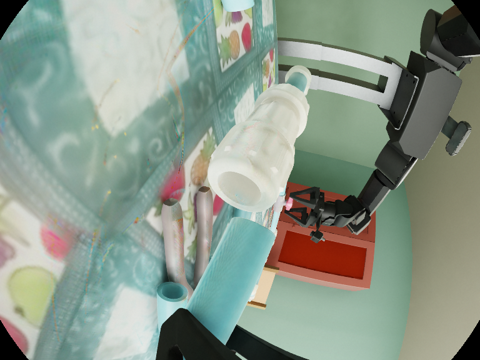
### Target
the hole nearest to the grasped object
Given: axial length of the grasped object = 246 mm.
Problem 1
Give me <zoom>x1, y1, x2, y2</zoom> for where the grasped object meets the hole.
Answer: <zoom>120, 90, 350, 320</zoom>
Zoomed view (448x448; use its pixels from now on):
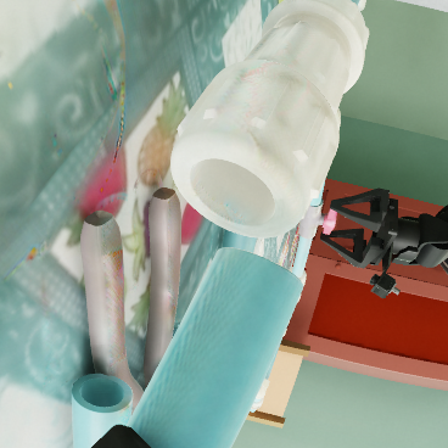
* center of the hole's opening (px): (231, 195)
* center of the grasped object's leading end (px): (261, 266)
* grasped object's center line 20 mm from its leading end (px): (223, 347)
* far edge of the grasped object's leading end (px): (253, 275)
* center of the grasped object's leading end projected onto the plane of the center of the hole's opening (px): (279, 226)
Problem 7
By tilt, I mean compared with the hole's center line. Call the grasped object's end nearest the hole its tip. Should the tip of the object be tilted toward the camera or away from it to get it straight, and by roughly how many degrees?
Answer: Away from the camera, 10°
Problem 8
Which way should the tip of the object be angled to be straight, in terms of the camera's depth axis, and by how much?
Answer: Away from the camera, 10°
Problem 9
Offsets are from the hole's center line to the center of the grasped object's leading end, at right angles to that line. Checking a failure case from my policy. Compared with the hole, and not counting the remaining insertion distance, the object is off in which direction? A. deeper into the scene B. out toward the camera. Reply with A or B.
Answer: A
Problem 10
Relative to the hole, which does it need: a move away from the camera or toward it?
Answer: toward
